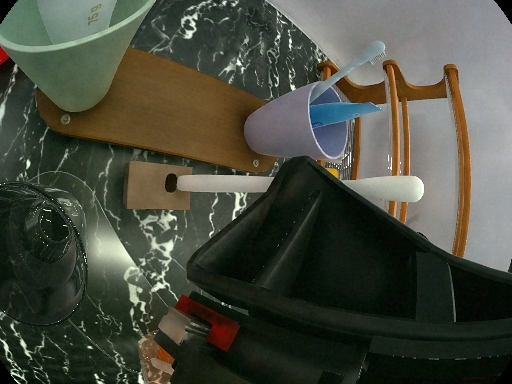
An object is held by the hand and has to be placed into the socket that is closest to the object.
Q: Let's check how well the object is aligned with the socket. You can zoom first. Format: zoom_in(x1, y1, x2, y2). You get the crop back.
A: zoom_in(150, 130, 250, 230)
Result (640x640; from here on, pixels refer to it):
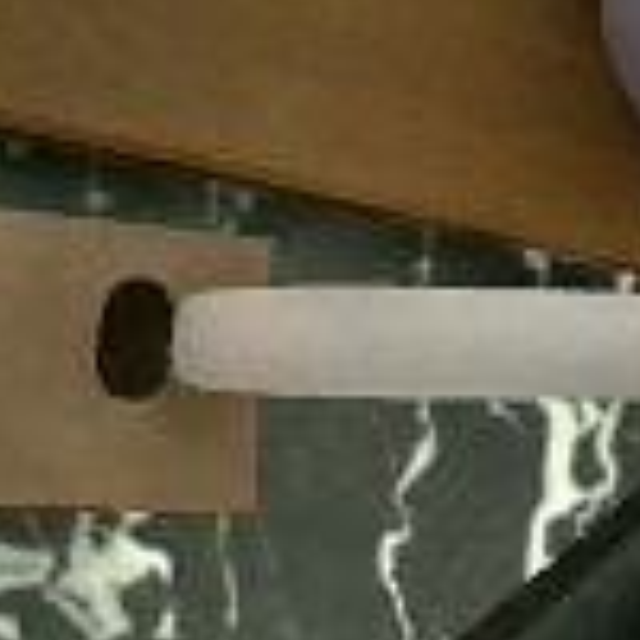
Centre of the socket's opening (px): (135, 339)
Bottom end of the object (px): (179, 339)
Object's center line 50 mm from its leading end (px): (406, 341)
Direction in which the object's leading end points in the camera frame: [-0.80, -0.04, 0.60]
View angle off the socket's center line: 18°
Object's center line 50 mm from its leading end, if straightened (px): (328, 349)
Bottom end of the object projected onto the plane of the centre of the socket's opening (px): (179, 339)

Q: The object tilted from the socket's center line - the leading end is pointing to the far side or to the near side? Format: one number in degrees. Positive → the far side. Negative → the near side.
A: -12

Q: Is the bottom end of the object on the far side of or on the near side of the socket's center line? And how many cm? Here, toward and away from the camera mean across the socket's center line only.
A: Far side, 0.7 cm
